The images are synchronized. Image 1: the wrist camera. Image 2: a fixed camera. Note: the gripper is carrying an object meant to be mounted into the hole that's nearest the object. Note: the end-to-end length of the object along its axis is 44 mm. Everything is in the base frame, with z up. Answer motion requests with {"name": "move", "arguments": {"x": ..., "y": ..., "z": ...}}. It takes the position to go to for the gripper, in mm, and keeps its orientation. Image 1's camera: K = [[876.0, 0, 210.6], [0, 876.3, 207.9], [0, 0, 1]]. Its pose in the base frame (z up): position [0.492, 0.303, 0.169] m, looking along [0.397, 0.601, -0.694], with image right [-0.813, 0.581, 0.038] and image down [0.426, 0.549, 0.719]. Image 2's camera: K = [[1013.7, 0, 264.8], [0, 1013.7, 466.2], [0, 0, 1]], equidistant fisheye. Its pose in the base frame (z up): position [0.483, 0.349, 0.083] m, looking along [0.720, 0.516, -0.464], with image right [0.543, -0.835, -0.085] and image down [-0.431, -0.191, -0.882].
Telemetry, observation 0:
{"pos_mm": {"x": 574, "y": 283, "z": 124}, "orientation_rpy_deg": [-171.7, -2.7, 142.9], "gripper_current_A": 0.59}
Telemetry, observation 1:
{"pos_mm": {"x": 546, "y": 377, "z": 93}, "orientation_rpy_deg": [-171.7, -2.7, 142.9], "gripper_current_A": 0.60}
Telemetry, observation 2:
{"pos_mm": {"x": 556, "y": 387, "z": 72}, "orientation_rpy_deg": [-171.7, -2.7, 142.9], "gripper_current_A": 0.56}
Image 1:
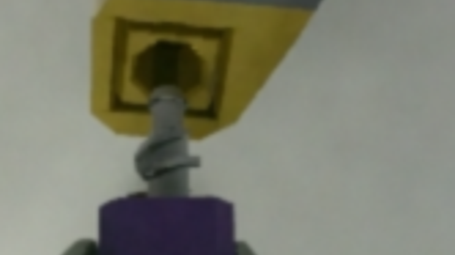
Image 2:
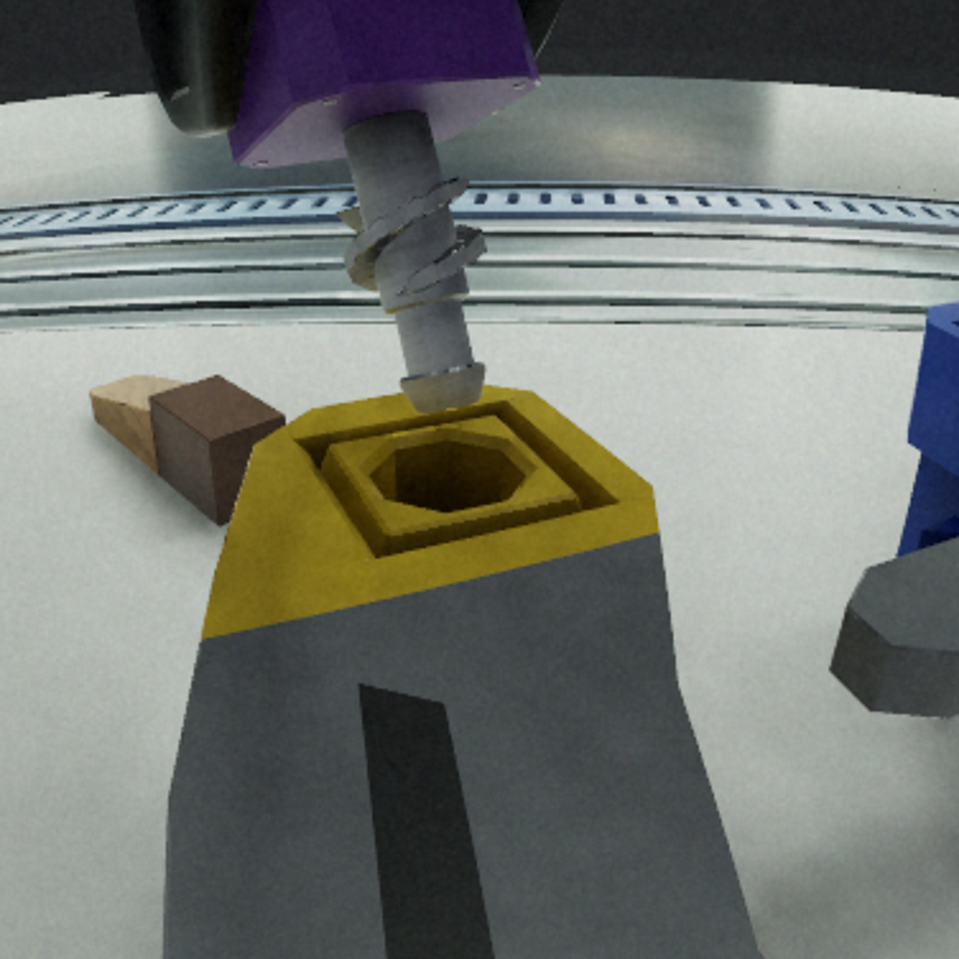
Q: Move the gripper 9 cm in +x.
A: {"name": "move", "arguments": {"x": 646, "y": 387, "z": 72}}
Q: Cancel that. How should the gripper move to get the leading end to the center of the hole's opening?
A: {"name": "move", "arguments": {"x": 556, "y": 387, "z": 67}}
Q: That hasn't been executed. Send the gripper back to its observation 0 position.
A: {"name": "move", "arguments": {"x": 574, "y": 283, "z": 124}}
